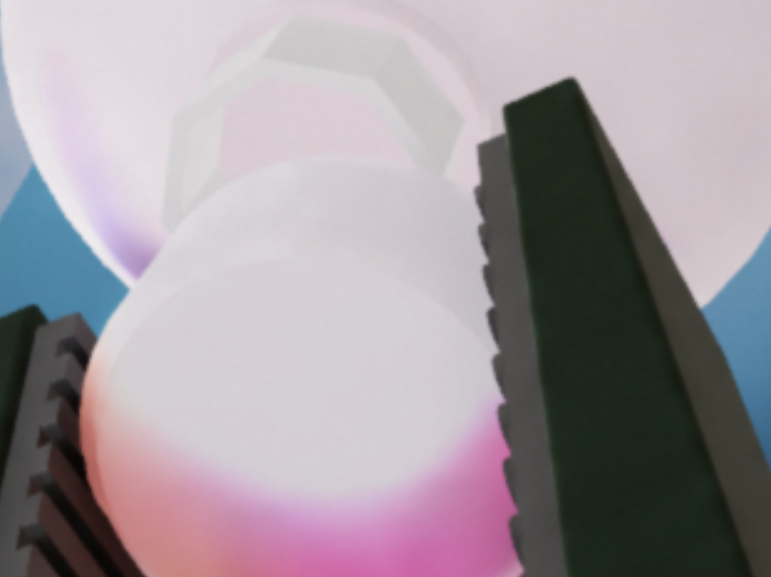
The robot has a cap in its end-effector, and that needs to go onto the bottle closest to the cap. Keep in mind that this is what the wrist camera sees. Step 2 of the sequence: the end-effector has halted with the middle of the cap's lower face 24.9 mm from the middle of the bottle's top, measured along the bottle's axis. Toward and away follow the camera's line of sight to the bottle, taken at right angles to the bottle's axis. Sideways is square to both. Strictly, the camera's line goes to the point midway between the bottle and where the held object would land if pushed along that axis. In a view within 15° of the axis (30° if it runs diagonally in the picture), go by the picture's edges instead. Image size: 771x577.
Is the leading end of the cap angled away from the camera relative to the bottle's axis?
yes
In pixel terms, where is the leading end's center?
(350,354)
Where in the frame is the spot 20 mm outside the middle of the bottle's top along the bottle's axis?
(238,303)
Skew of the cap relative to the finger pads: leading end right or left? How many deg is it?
0 degrees
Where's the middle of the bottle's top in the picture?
(299,197)
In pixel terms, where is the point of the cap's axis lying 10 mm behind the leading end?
(326,414)
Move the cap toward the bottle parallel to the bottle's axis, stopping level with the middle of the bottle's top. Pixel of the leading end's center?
(411,213)
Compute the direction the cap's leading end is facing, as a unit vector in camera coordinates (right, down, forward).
[0.21, -0.18, 0.96]
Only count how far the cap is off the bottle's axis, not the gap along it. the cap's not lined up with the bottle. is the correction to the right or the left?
to the left
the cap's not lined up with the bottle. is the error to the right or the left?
to the right
